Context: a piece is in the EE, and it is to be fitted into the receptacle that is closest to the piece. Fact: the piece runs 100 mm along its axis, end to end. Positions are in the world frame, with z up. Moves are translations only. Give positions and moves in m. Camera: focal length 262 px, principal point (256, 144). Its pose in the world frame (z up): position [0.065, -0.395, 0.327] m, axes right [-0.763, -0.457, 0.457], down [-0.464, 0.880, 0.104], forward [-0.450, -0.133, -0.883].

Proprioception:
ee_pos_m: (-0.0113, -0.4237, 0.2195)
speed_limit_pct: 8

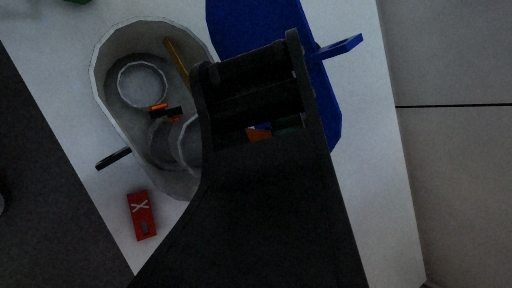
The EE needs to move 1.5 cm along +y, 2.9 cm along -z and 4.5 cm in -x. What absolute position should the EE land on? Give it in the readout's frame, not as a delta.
(-0.0563, -0.4087, 0.1905)
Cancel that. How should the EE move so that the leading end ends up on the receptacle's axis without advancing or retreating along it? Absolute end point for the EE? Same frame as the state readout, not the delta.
(-0.0157, -0.4136, 0.2195)
